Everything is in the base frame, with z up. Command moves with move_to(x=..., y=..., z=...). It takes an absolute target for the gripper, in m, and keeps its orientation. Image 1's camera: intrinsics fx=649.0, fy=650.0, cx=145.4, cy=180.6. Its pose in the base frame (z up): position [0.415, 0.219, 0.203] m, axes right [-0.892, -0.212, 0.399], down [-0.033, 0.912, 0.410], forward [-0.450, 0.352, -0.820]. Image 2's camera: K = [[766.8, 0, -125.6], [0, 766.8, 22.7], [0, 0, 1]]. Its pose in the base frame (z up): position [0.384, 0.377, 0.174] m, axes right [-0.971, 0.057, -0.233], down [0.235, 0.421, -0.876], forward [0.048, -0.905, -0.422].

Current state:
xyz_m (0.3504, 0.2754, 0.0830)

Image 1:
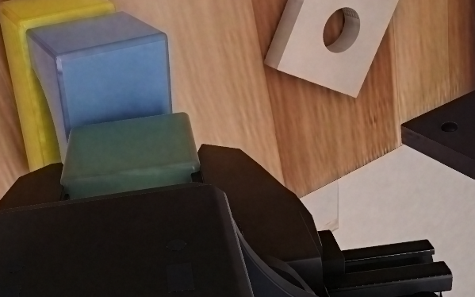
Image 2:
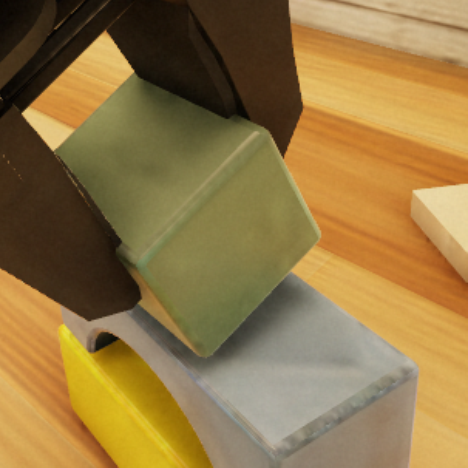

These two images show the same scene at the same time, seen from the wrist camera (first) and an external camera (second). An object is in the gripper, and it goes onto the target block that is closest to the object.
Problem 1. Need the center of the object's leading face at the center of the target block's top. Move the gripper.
move_to(x=0.3505, y=0.2751, z=0.0756)
